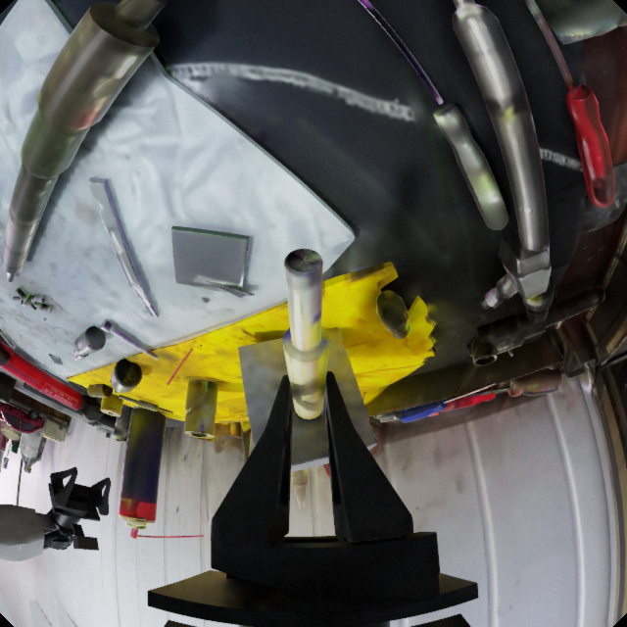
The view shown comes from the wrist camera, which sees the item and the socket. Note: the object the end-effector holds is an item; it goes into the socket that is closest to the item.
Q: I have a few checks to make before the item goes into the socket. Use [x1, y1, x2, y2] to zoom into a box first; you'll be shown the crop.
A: [250, 350, 350, 450]
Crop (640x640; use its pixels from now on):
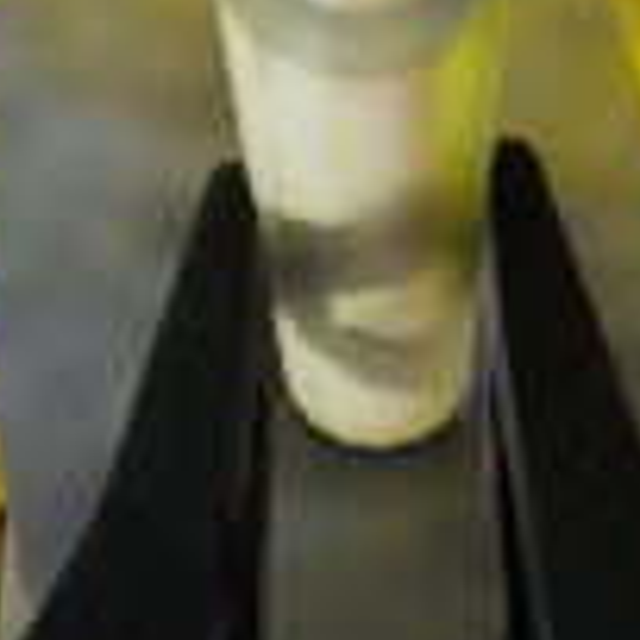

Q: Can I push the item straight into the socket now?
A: Yes. It's lined up and straight, so guide it straight in.

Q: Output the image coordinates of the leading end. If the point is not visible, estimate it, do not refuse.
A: (377, 359)

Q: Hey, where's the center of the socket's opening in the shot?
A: (380, 362)

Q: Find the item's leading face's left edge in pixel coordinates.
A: (283, 358)

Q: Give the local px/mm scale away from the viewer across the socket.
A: 10.1

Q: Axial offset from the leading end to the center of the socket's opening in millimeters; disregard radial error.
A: 2 mm

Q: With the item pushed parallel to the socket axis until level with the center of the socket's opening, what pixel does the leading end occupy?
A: (377, 365)

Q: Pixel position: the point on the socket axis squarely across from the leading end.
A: (380, 357)
